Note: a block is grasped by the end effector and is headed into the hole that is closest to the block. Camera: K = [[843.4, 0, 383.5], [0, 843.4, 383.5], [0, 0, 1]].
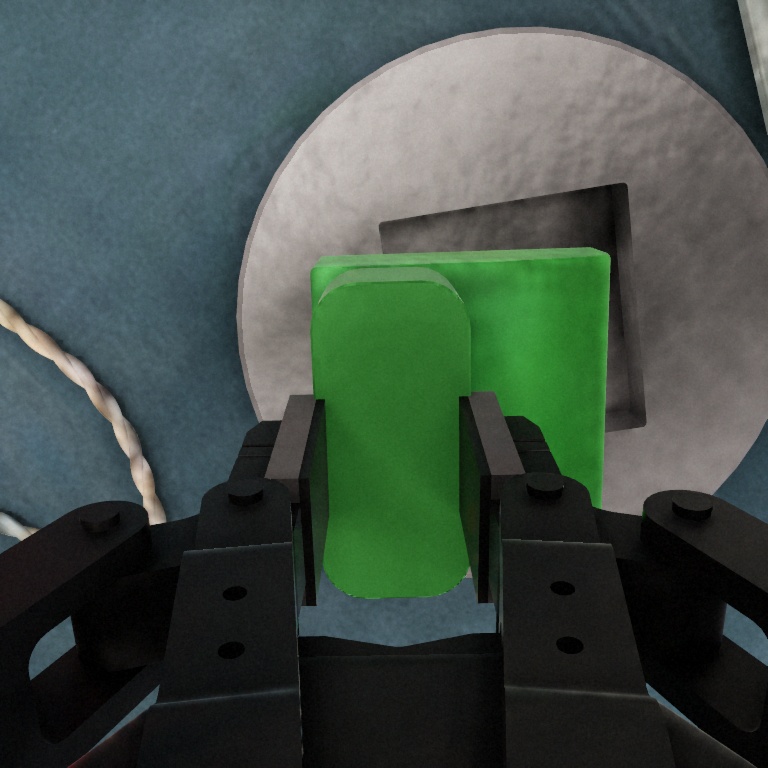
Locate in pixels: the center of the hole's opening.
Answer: [516, 327]

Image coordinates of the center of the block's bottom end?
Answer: [457, 388]

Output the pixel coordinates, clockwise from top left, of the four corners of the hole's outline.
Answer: [377, 221], [627, 181], [647, 427], [415, 461]

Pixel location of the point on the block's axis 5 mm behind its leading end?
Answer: [459, 393]

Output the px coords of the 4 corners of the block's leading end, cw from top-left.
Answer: [318, 255], [593, 246], [585, 512], [331, 519]

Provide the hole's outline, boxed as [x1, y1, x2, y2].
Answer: [377, 181, 647, 461]

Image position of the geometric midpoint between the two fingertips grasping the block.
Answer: [392, 455]

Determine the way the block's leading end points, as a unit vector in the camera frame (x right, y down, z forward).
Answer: [0.00, -0.24, 0.97]

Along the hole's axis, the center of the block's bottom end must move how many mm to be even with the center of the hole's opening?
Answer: Unclear from nearly end-on: roughly 31 to 56 mm. A look from the side would help.

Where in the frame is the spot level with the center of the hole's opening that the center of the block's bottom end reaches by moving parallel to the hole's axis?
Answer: [446, 354]

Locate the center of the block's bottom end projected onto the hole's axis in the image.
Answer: [539, 357]

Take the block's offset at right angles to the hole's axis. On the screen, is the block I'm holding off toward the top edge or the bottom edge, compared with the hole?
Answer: bottom

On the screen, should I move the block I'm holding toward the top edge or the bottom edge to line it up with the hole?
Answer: top

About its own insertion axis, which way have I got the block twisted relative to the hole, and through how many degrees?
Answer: Clockwise, through 7 degrees.

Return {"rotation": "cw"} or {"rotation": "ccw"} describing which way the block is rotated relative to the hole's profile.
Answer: {"rotation": "cw"}

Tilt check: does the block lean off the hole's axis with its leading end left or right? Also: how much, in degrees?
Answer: 0°

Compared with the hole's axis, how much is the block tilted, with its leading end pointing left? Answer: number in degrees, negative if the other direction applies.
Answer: 0
